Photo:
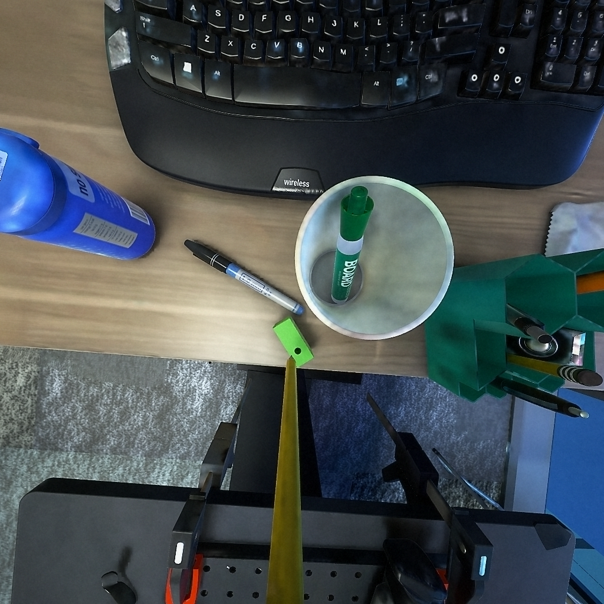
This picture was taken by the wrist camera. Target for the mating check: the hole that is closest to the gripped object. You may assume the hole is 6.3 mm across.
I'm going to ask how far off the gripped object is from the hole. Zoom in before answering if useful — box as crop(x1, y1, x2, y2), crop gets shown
crop(240, 300, 340, 400)
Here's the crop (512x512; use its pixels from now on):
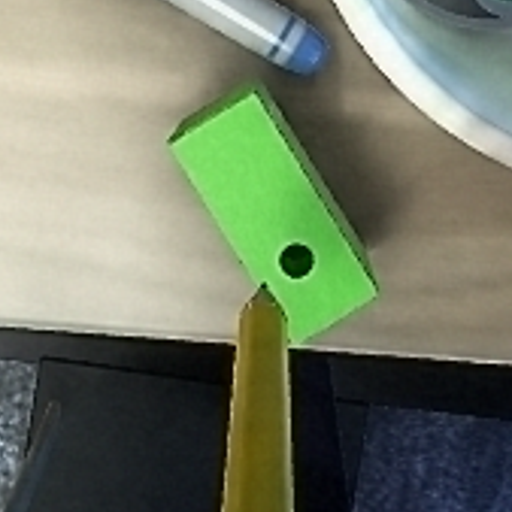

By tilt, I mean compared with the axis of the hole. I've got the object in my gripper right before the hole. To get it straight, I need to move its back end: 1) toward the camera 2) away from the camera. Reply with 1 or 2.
1

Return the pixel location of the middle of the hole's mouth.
(296, 260)

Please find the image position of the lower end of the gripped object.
(263, 283)

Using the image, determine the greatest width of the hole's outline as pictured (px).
35 px

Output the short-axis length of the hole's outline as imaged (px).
34 px

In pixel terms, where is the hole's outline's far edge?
(297, 278)

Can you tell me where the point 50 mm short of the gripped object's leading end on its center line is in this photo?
(260, 433)

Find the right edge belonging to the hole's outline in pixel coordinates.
(314, 260)

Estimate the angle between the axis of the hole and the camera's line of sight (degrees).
15 degrees

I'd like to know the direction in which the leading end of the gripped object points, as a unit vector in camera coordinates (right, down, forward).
[-0.04, -0.09, 0.99]

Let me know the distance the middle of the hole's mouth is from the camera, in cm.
19.3 cm

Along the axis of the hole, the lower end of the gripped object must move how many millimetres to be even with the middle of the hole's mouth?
14.2 mm

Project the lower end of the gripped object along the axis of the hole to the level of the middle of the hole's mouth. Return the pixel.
(264, 261)
